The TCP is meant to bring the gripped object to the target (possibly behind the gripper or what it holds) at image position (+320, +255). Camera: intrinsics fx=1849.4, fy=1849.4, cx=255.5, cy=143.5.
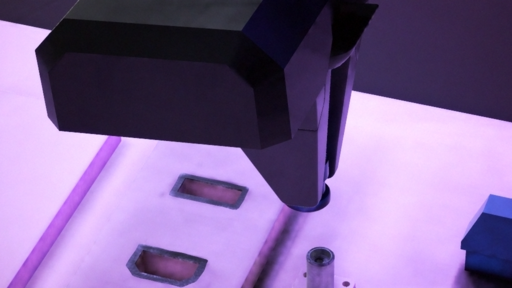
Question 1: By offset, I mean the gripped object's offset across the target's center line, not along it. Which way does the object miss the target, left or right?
left
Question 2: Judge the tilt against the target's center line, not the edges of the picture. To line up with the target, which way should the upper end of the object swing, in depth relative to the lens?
Toward the lens
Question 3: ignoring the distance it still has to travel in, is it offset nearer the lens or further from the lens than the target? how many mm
further from the lens, 6.4 mm
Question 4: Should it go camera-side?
Yes.
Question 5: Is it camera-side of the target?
No.
